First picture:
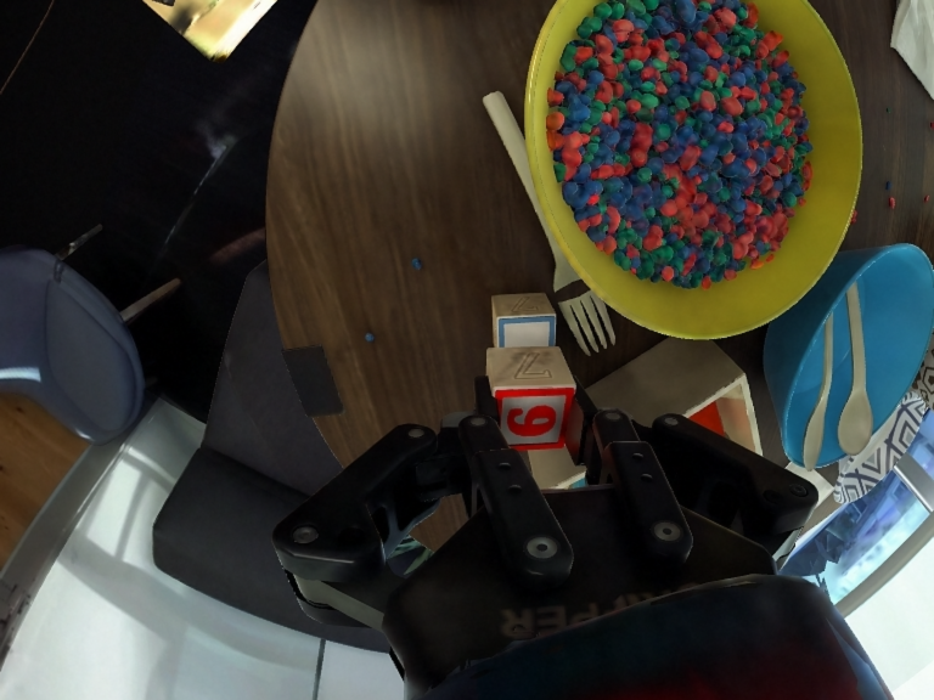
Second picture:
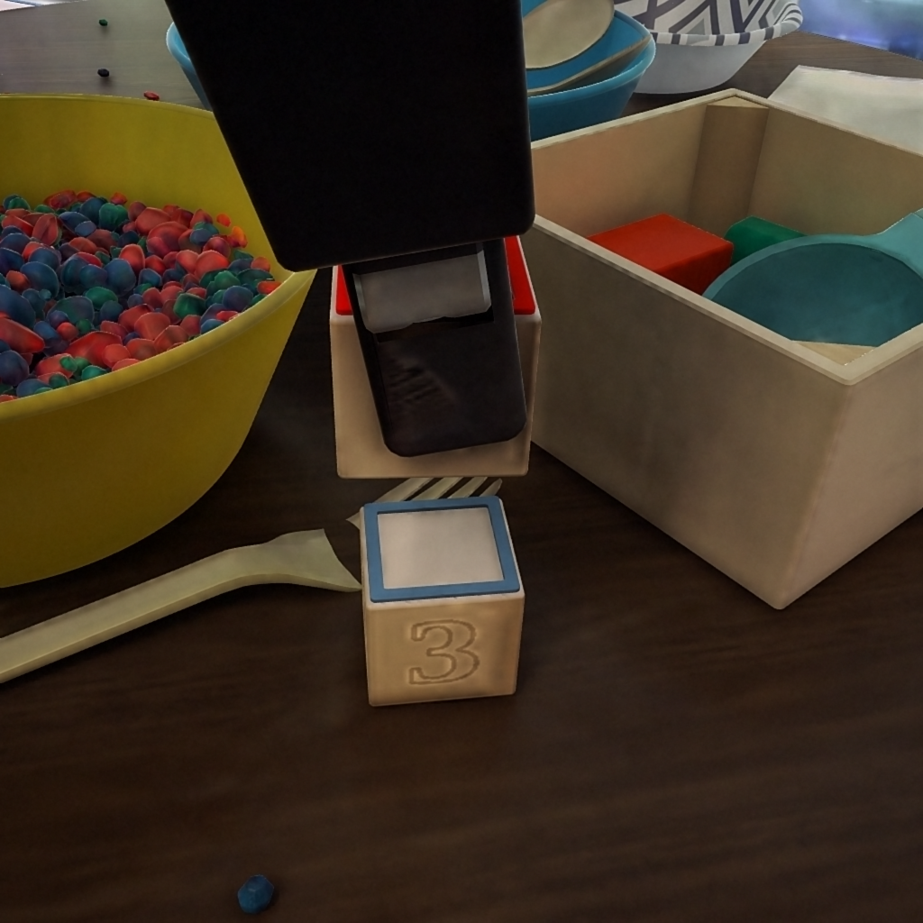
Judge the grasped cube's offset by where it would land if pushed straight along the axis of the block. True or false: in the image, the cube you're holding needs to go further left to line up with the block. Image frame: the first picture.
False
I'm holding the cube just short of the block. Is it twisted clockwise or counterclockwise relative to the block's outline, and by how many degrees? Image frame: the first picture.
Clockwise, 3 degrees.
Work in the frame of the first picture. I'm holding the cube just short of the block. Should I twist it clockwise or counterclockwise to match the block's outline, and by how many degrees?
Counterclockwise, 3 degrees.
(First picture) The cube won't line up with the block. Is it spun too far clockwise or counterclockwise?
It's spun 3° too far clockwise.
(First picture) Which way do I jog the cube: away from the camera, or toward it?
away
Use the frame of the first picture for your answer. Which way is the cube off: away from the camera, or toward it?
toward
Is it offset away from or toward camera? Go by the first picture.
Toward
